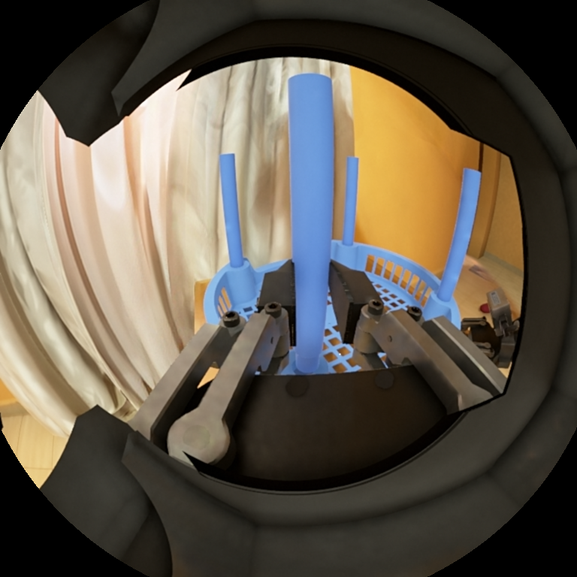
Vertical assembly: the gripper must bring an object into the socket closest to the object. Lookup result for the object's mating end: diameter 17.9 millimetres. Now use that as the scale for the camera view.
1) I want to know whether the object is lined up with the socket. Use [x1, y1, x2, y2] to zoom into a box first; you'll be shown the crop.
[260, 280, 360, 380]
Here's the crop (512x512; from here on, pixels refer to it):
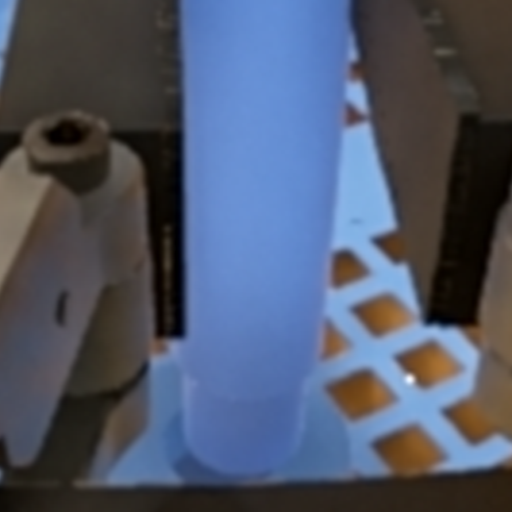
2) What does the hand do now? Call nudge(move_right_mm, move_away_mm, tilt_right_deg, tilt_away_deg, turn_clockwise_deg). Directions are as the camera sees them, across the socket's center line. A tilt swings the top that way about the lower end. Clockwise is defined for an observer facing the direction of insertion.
nudge(-2.8, -1.9, 1, 0, 0)
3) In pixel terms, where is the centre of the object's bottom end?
[242, 433]
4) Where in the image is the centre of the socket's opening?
[223, 443]
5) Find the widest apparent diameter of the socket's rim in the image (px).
123 px
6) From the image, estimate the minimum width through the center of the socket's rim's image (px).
94 px
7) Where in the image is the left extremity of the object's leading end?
[184, 430]
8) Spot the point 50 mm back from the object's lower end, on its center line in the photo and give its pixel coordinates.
[254, 178]
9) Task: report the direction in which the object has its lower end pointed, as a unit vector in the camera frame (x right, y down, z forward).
[0.03, 0.86, 0.51]
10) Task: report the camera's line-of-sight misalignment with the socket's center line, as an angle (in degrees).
39°
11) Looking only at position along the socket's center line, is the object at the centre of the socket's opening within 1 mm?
yes
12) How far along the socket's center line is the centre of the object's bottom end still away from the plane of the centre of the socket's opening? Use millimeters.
0 mm
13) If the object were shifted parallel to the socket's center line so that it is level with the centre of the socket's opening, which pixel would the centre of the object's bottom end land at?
[242, 434]
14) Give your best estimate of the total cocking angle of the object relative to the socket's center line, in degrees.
1°
